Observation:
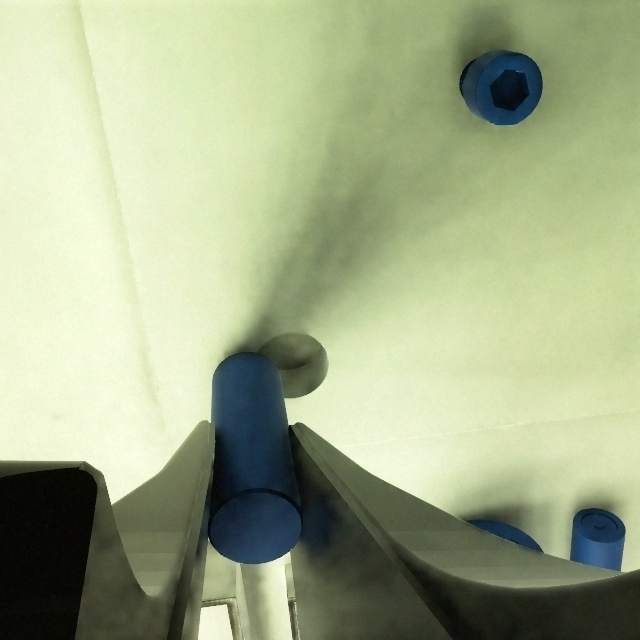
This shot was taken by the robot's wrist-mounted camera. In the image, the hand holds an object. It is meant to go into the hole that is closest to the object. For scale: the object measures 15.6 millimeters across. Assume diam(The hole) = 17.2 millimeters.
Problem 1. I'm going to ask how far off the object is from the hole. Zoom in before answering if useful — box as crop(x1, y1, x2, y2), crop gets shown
crop(70, 290, 340, 560)
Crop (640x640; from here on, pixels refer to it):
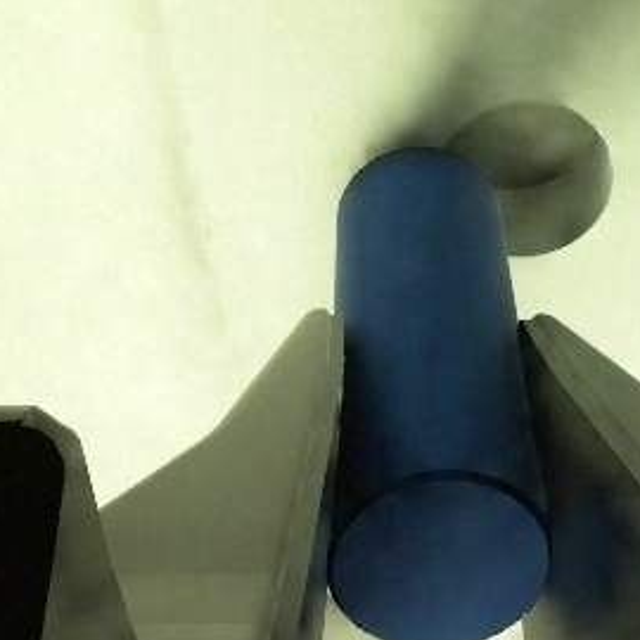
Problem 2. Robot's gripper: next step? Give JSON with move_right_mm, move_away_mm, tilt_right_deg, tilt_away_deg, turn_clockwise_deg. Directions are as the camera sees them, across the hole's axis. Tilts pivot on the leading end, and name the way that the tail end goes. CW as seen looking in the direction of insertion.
{"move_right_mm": 10.5, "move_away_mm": -2.0, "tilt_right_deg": -1, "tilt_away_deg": 1, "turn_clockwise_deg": 0}
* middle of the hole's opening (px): (524, 180)
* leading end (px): (418, 216)
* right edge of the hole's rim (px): (613, 172)
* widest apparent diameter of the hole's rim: 177 px
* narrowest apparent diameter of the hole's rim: 154 px
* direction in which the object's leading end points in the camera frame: [-0.13, -0.40, 0.91]
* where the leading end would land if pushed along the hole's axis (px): (418, 207)
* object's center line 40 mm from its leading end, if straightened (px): (425, 491)
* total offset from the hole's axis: 1.1 cm
